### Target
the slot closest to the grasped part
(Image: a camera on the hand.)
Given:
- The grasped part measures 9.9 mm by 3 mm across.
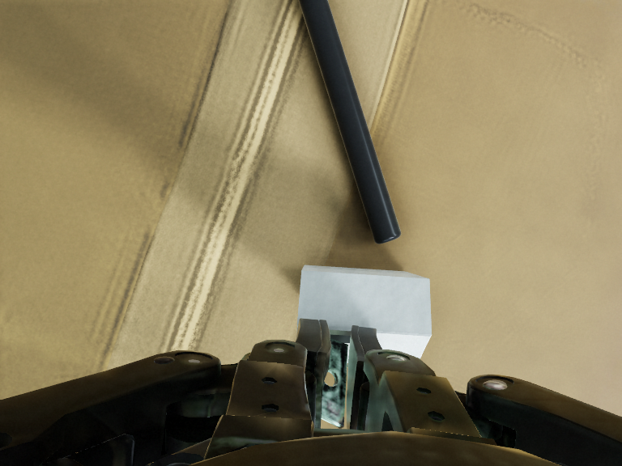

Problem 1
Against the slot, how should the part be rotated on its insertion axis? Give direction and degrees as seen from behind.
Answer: Anticlockwise 21.0°

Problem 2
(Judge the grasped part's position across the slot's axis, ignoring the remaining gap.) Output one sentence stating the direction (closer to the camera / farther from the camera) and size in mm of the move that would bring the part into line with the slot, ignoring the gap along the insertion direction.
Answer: Move it 2.7 mm farther from the camera.

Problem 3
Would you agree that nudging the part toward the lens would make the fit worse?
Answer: Yes

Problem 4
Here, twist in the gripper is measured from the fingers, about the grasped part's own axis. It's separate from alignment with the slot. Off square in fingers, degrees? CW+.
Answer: +20.3°
